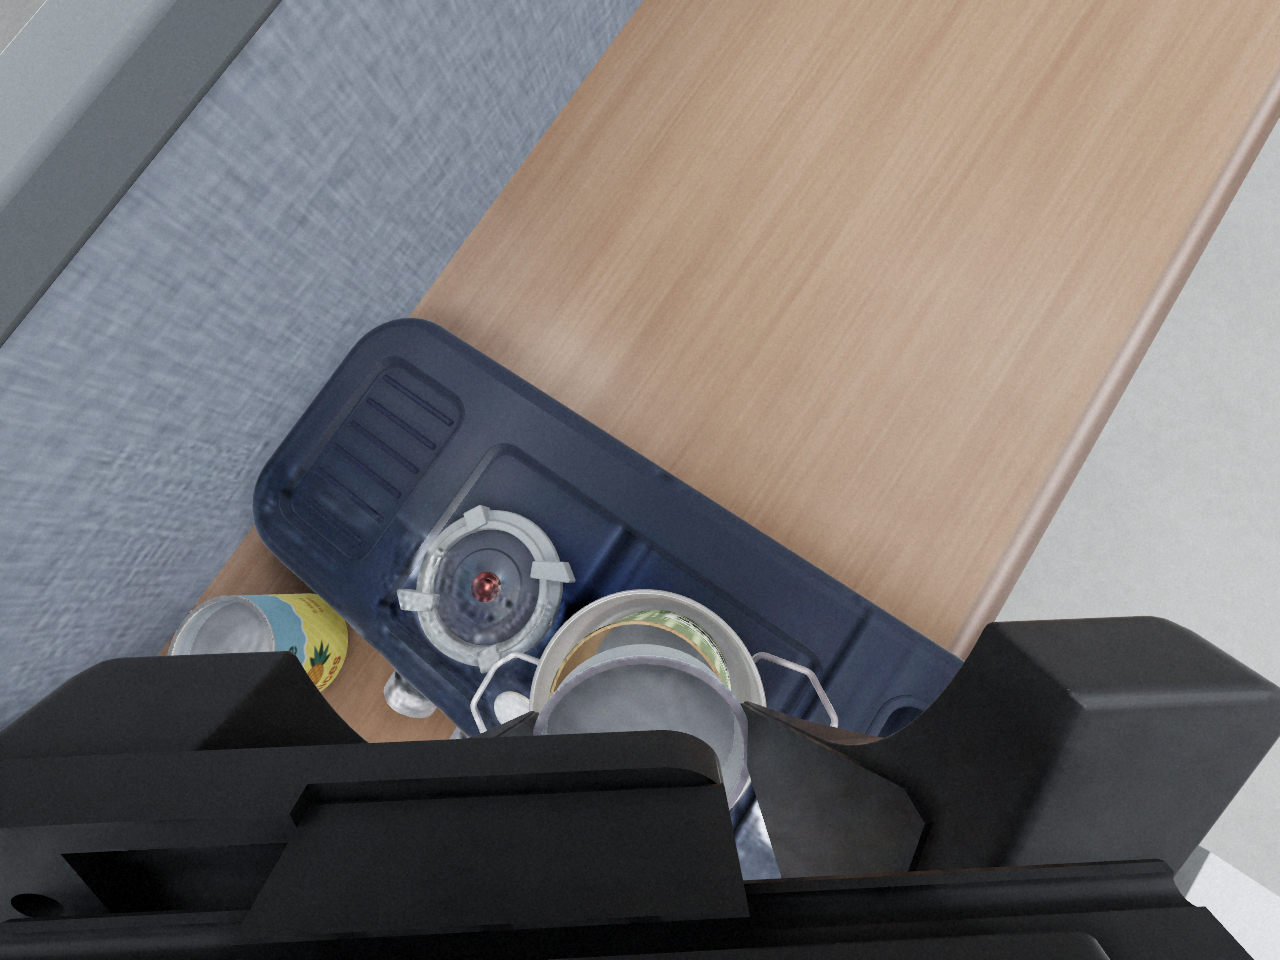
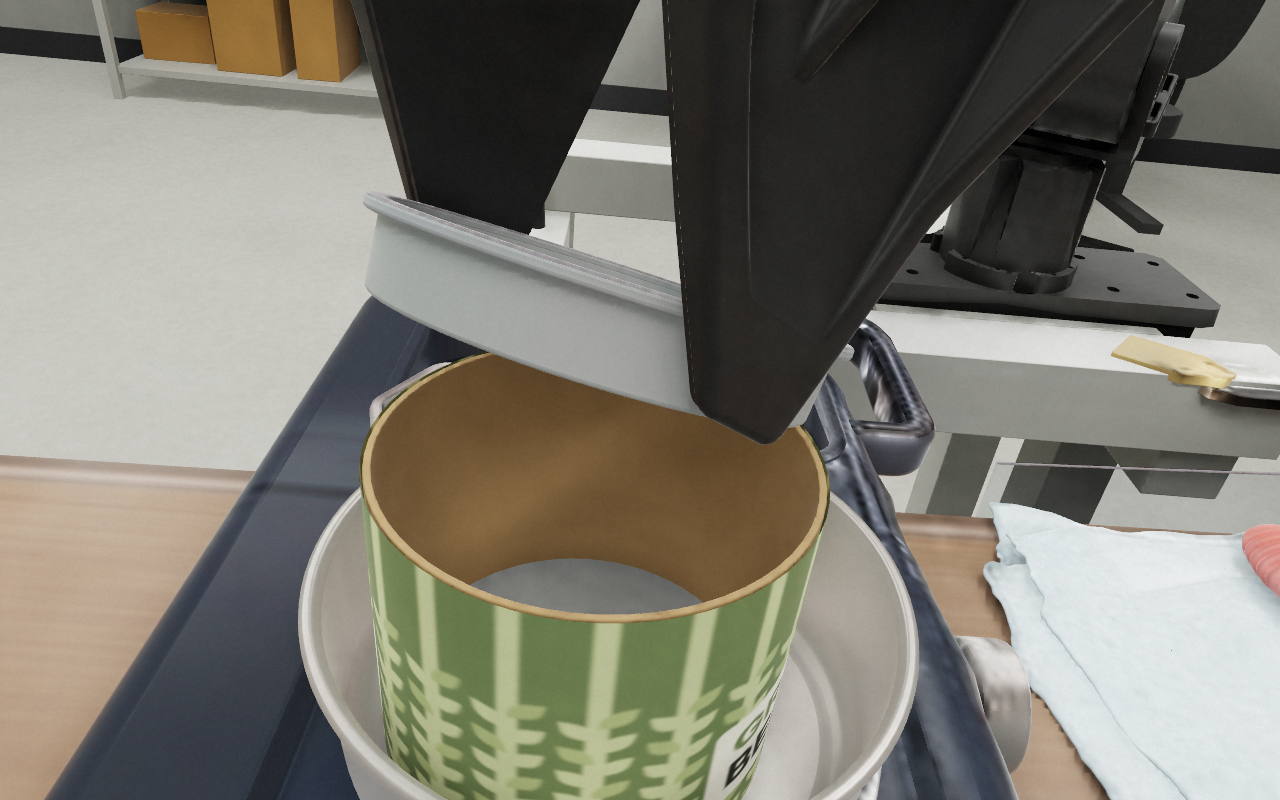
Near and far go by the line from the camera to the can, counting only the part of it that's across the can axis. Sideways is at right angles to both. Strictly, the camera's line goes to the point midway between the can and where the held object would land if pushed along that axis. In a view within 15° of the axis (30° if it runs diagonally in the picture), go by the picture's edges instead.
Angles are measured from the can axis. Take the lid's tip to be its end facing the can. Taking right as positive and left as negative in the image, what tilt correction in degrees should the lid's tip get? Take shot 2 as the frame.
13.1°
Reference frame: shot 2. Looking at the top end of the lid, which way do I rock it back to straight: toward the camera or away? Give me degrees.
Toward the camera, 21.8°
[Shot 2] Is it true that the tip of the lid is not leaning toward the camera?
No
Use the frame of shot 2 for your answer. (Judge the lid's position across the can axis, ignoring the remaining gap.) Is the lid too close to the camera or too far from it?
Too far
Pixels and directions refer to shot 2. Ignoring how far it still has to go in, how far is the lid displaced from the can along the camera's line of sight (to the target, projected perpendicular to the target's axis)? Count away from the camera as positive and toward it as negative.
+3 mm
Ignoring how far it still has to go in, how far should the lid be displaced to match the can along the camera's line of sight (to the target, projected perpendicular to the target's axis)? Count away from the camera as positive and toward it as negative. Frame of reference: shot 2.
-3 mm
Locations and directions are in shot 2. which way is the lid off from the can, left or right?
left
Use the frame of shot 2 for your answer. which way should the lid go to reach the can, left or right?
right
